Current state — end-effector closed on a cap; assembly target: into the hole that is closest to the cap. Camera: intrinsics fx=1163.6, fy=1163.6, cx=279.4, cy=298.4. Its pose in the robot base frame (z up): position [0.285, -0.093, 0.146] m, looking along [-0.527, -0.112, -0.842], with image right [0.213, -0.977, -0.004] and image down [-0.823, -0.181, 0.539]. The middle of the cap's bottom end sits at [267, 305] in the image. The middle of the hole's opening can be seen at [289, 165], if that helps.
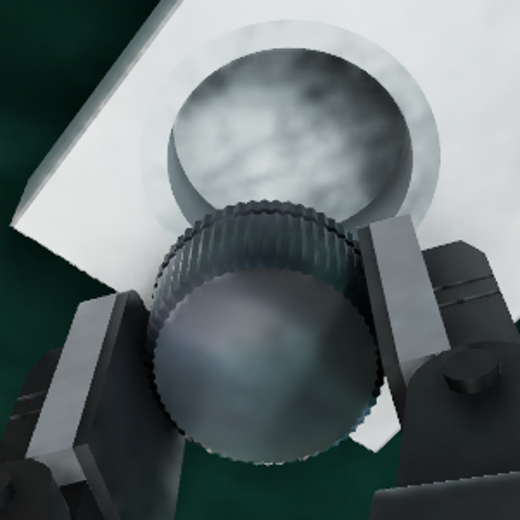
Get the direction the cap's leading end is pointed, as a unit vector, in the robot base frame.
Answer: [-0.12, -0.02, -0.99]
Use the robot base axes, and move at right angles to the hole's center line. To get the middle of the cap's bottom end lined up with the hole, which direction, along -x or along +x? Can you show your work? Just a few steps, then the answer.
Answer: Move right ≈ 2.7 mm, along [0.20, -0.98, 0.00]
Move to the far side ≈ -18.7 mm, along [-0.98, -0.20, 0.00]
x: 2.7 × 0.2 + -18.7 × -0.98 = 18.9 mm
Final answer: +x
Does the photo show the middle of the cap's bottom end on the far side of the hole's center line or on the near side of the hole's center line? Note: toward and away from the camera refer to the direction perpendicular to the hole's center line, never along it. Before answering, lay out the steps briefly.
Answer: Leading end at [267, 305], hole at [289, 165]
Gap along the axis ≈ 3.5 mm
Pushed straight in, it lands at [267, 291]
Its miss has a component of 126.1 px to the far side
Scale that way ≈ 6.75 px/mm
Offset = 126.1 / 6.75 = 18.7 mm
Final answer: Far side
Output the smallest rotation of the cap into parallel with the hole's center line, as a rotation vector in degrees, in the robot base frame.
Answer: [1, -7, 0]
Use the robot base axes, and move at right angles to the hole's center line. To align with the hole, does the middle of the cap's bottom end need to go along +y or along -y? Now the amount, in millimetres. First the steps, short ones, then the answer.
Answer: Move right ≈ 2.7 mm, along [0.20, -0.98, 0.00]
Move to the far side ≈ -18.7 mm, along [-0.98, -0.20, 0.00]
y: 2.7 × -0.98 + -18.7 × -0.2 = 1.1 mm
Final answer: 1.1 mm +y
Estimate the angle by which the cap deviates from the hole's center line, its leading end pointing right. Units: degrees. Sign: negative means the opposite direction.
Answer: 0
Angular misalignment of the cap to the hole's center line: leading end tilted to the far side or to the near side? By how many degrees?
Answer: 7° to the far side
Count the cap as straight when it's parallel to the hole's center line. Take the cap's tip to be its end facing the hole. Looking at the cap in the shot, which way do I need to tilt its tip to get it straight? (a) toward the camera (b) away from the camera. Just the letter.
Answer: a
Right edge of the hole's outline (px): [412, 166]
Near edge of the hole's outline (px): [291, 47]
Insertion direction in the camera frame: [0.00, -0.54, 0.84]
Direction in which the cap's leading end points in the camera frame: [0.00, -0.44, 0.90]
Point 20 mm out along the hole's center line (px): [290, 245]
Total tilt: 7°
